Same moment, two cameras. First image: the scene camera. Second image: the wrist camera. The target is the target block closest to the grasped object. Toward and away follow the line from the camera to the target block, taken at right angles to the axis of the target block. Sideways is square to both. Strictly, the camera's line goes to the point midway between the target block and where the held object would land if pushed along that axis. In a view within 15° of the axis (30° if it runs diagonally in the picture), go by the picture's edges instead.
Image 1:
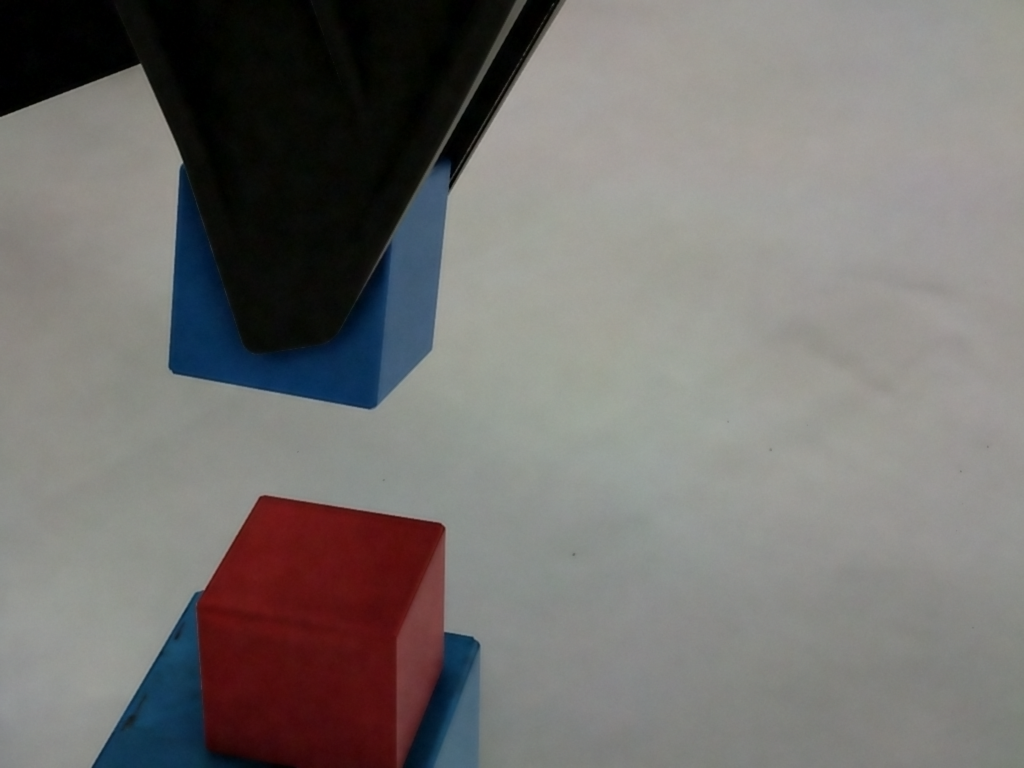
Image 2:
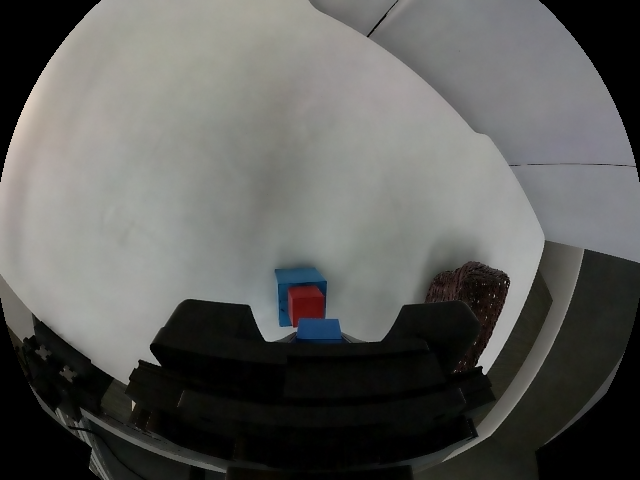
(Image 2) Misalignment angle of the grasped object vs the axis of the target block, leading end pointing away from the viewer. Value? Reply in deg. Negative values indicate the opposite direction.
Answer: +7
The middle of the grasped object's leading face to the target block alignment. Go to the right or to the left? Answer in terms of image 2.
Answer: Right
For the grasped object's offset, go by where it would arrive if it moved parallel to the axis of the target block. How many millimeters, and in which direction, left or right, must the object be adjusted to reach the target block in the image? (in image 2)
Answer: 1 mm, right
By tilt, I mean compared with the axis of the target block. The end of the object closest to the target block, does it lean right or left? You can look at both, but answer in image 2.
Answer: It leans right.
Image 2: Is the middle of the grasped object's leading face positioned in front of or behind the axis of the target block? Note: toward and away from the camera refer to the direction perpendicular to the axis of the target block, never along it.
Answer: Behind
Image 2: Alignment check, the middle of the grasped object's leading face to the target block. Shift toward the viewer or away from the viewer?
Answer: Toward
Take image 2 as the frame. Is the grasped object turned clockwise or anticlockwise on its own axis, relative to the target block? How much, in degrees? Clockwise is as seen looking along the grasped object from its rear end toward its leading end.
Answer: 1 degree clockwise
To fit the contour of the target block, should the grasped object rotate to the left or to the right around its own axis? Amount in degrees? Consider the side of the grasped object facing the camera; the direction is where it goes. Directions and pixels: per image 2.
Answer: 1 degree left
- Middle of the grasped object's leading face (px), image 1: (304, 363)
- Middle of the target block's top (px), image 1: (324, 561)
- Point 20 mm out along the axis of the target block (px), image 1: (320, 448)
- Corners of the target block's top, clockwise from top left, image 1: (259, 491), (447, 521), (395, 638), (192, 603)
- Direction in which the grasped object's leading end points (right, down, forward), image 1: [-0.11, 0.94, 0.31]
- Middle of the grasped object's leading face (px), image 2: (318, 334)
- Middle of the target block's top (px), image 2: (308, 312)
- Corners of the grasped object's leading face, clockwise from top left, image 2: (298, 317), (338, 318), (336, 349), (298, 349)
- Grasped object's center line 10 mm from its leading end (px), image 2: (318, 341)
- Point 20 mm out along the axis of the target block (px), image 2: (313, 323)
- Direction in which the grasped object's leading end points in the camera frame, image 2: [-0.01, -0.13, 0.99]
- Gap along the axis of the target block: 34 mm
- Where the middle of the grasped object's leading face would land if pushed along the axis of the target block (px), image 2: (308, 314)
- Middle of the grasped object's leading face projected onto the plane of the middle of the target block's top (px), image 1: (311, 558)
